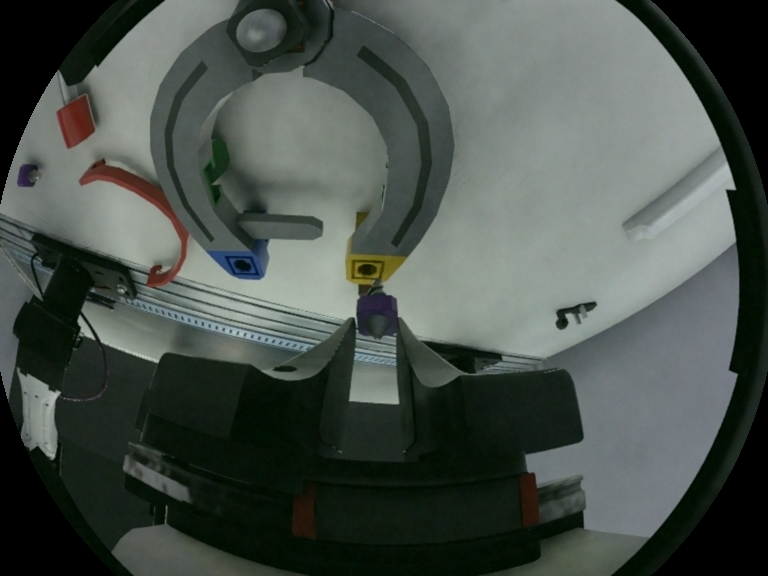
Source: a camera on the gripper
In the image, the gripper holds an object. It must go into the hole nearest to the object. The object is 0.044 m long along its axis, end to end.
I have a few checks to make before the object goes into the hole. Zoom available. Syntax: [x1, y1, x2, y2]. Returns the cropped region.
[320, 250, 420, 350]
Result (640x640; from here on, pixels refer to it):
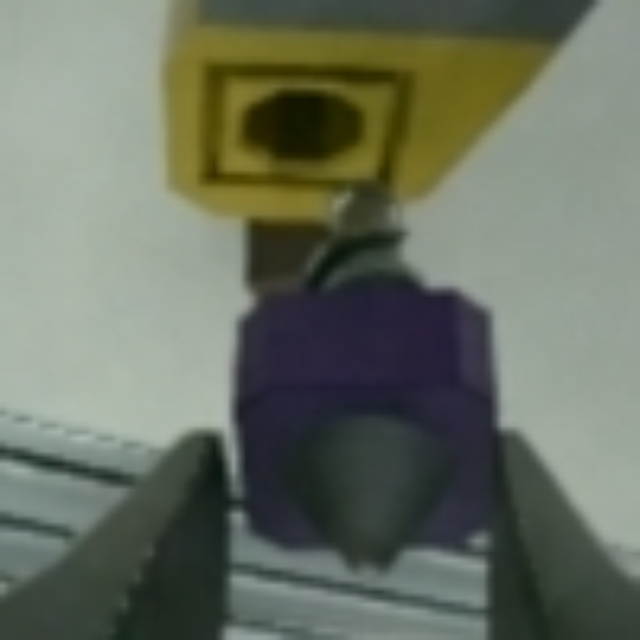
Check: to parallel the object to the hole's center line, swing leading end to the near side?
Yes
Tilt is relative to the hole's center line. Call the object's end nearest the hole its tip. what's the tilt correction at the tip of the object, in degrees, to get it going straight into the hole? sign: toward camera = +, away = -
+14°
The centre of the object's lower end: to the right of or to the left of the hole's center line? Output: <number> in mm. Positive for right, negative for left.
+5.7
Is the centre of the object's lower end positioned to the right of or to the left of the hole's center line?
Right
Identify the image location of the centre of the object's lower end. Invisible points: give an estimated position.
(363, 195)
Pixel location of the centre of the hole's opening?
(304, 132)
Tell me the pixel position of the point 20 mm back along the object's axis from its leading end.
(365, 348)
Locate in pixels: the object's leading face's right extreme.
(396, 195)
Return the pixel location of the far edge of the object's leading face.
(363, 220)
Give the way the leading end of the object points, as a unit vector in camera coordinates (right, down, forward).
[-0.03, -0.68, 0.73]
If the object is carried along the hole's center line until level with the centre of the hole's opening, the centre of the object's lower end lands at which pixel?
(362, 127)
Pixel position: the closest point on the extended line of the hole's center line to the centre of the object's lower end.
(303, 200)
